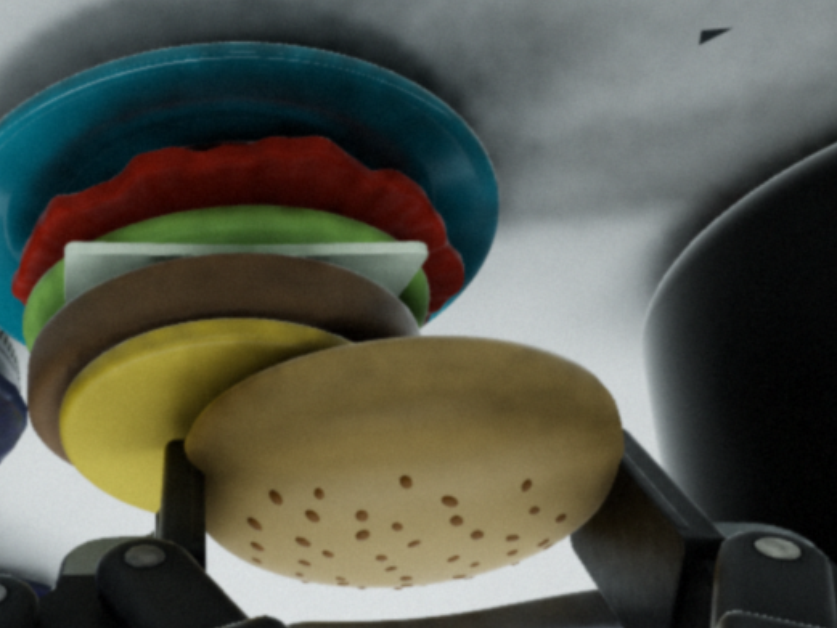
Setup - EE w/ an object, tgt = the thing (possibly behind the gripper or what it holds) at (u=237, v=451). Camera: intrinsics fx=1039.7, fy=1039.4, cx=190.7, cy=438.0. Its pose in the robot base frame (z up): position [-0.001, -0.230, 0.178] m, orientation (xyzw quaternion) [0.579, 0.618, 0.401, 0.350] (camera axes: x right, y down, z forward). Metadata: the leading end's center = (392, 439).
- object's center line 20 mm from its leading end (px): (405, 557)
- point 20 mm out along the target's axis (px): (243, 563)
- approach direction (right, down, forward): [-0.03, -0.90, 0.43]
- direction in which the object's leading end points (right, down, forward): [-0.02, -0.90, 0.44]
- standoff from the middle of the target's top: 3.0 mm
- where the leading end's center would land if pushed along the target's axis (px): (390, 423)
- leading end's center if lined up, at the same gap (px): (238, 467)
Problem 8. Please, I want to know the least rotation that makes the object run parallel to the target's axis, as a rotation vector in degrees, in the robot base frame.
[-1, 0, 0]
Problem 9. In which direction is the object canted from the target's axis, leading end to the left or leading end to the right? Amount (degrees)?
right, 1 degree
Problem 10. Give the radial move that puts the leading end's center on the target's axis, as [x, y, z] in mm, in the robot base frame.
[11.0, -23.5, 0.0]
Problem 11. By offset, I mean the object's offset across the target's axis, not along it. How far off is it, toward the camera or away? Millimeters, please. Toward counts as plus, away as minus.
+5.4 mm
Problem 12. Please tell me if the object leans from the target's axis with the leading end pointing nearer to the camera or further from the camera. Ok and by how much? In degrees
0 degrees
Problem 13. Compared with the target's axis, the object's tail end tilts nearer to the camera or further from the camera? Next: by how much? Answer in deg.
0 degrees
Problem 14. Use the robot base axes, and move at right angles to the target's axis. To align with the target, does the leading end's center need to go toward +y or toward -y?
-y
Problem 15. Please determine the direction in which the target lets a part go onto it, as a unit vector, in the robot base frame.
[0.00, 0.00, -1.00]
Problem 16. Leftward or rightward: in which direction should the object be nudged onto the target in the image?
Leftward
